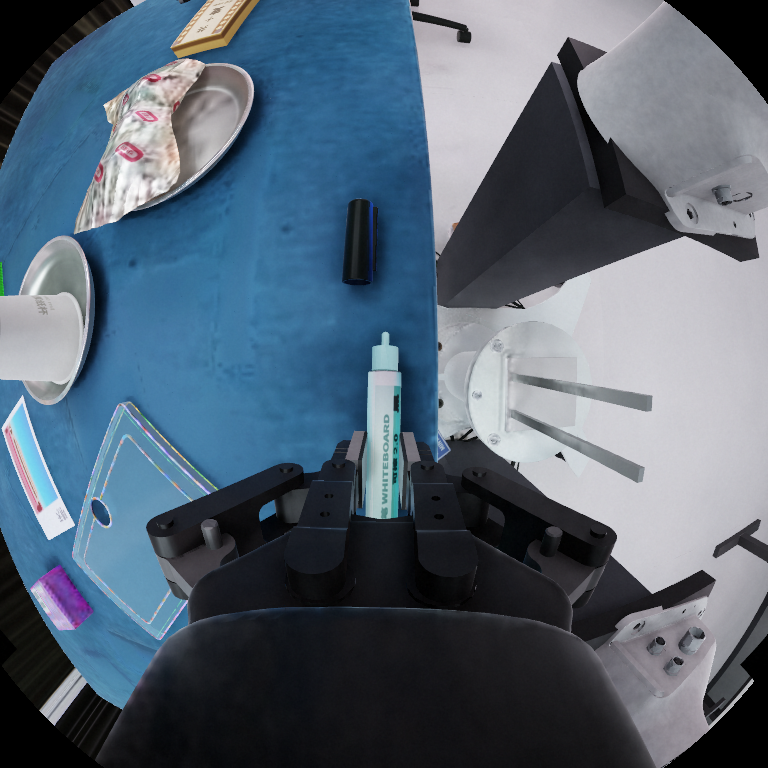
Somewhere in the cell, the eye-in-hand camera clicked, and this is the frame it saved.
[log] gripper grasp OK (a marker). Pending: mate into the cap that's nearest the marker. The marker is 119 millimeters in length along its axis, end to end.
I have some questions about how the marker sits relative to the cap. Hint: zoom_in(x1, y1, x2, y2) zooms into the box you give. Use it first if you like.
zoom_in(310, 230, 500, 420)
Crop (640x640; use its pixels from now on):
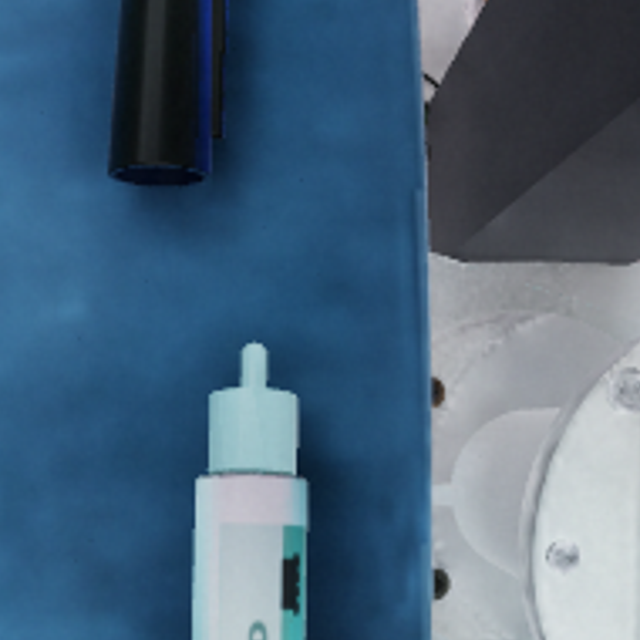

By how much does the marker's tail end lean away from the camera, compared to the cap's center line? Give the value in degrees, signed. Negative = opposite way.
-9

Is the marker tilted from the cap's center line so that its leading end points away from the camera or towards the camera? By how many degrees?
9° away

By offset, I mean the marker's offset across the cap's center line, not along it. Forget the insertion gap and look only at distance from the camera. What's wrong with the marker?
Too close to the camera.

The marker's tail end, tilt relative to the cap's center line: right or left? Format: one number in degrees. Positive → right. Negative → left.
0

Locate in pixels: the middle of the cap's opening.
(159, 176)

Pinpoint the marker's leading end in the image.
(254, 342)

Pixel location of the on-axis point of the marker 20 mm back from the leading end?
(252, 480)

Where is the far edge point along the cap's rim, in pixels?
(161, 185)

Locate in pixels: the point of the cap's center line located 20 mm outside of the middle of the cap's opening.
(156, 303)

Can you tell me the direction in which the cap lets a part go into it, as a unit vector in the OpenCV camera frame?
[0.02, -1.00, -0.09]

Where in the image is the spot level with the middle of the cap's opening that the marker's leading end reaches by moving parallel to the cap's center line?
(258, 165)
